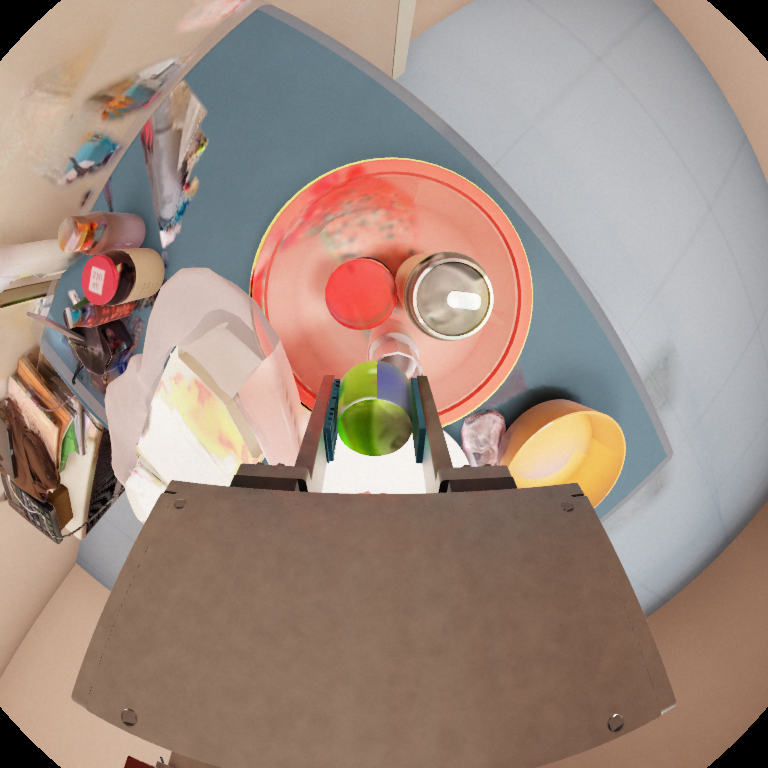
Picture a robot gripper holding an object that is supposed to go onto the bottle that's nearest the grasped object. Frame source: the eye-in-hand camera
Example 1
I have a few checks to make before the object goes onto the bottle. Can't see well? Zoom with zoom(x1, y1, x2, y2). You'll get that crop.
zoom(290, 300, 480, 490)
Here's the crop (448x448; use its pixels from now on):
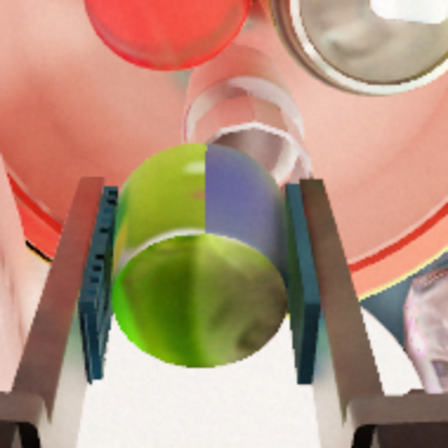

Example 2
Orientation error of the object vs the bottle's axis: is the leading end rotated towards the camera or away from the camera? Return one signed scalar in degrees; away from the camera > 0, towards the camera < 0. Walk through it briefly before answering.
If it were straight, the object would be seen about 22° from end-on
It's seen about 34° from end-on
Its tail end leans 34 - 22 = 12° away from the camera, so its leading end points towards the camera
Final answer: -12

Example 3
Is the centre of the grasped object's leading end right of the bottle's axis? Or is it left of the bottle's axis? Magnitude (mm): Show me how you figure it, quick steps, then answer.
Leading end at (201, 215), bottle at (250, 185)
Gap along the axis ≈ 21.6 mm
Pushed straight on, it lands at (201, 185)
Its miss has a component of 48.3 px left
Scale that way ≈ 3.79 px/mm
Offset = 48.3 / 3.79 = 12.7 mm
Final answer: 12.7 mm left

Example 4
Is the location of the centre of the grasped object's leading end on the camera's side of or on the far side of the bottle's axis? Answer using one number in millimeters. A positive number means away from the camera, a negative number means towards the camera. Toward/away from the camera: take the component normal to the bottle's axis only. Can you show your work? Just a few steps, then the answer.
Leading end at (201, 215), bottle at (250, 185)
Gap along the axis ≈ 21.6 mm
Pushed straight on, it lands at (201, 185)
Its miss has a component of 3.3 px towards the camera
Scale that way ≈ 3.57 px/mm
Offset = 3.3 / 3.57 = 0.9 mm
Final answer: -0.9

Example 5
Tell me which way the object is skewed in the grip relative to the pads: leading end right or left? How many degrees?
0°

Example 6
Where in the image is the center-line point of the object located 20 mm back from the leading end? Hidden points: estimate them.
(200, 266)

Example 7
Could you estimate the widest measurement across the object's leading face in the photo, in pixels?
169

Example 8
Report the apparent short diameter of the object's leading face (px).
141

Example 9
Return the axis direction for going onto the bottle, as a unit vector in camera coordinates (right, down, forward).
[-0.02, -0.35, 0.94]

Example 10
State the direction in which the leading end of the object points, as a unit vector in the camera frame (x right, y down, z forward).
[-0.01, -0.53, 0.85]

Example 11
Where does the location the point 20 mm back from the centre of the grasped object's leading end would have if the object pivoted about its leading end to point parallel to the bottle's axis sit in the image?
(200, 249)

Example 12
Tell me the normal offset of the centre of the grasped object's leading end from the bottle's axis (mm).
12.8
